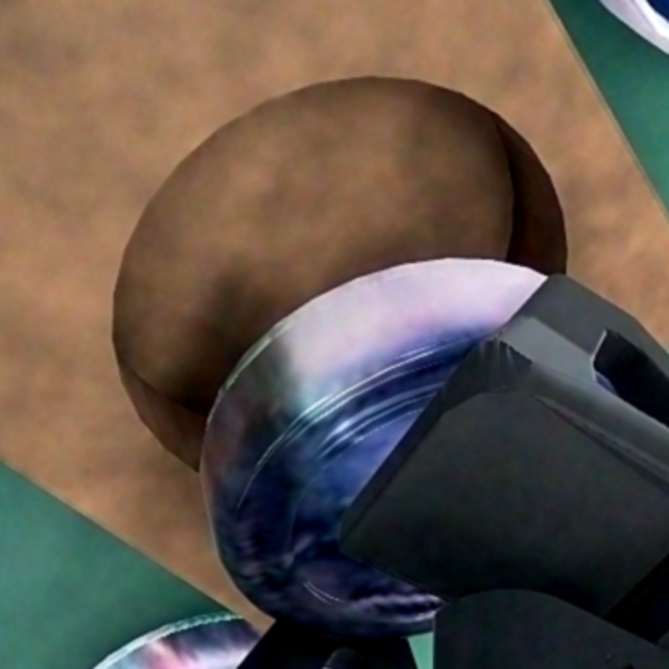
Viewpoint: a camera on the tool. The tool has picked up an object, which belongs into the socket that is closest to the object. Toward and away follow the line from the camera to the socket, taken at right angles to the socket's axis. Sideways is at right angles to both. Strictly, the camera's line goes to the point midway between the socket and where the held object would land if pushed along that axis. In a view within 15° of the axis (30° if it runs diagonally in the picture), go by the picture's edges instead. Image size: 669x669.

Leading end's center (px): (415, 426)
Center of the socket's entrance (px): (356, 312)
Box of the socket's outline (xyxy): [113, 78, 565, 499]
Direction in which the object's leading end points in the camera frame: [-0.32, -0.74, 0.59]
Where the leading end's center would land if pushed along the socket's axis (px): (395, 395)
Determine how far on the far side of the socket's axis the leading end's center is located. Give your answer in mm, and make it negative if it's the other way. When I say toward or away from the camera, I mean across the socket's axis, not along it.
16.8
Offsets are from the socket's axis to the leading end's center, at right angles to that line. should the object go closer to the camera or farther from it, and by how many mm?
closer to the camera, 16.8 mm
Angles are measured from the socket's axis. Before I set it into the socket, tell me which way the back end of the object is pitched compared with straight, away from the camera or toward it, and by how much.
Away from the camera by 6°
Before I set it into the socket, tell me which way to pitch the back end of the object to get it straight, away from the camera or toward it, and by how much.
Toward the camera by 6°
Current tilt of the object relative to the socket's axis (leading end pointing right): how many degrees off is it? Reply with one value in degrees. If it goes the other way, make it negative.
8
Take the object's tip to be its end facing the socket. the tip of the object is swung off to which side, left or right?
right
